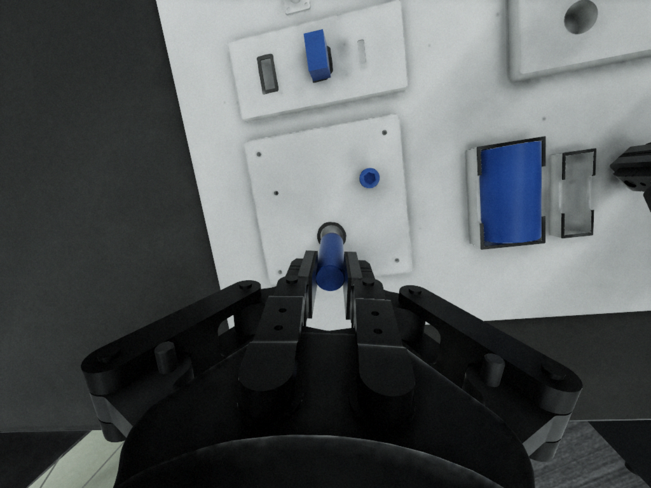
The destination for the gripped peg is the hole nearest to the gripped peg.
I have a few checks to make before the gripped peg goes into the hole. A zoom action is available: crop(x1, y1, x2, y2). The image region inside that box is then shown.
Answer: crop(290, 200, 390, 300)
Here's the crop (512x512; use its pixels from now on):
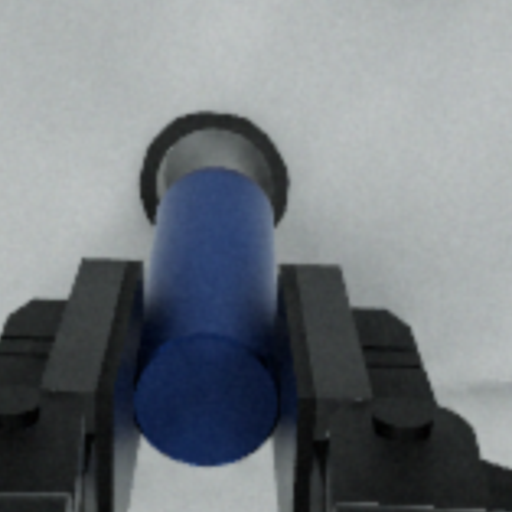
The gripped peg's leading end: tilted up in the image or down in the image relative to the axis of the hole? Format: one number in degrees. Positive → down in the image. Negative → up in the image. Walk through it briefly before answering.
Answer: Leading end at [214, 220]
30 mm back along its center line: [209, 317]
If it were straight, that would be at [185, 272]
The difference has a component of 46.0 px down in the image
At about 8.25 px/mm, that's 46.0 / 8.25 = 5.6 mm
Its back end leans asin(5.6 / 30) = 11° that way, so its leading end points up in the image
Answer: -11
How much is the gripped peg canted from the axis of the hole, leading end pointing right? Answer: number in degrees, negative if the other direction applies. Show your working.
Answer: Leading end at [214, 220]
30 mm back along its center line: [209, 317]
If it were straight, that would be at [185, 272]
The difference has a component of 23.6 px right
At about 8.45 px/mm, that's 23.6 / 8.45 = 2.8 mm
Its back end leans asin(2.8 / 30) = 5° that way, so its leading end points left
Answer: -5
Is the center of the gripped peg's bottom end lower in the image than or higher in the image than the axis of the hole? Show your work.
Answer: Leading end at [214, 220], hole at [214, 186]
Gap along the axis ≈ 12.7 mm
Pushed straight in, it lands at [224, 203]
Its miss has a component of 16.4 px down in the image
Scale that way ≈ 6.74 px/mm
Offset = 16.4 / 6.74 = 2.4 mm
Answer: Lower
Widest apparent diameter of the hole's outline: 118 px
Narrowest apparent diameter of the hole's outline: 114 px
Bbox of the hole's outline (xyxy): [155, 129, 272, 244]
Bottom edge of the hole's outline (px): [213, 244]
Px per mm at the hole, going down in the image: 6.8
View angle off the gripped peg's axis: 22°
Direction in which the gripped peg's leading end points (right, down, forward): [0.04, -0.38, 0.92]
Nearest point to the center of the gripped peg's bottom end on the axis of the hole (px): [203, 203]
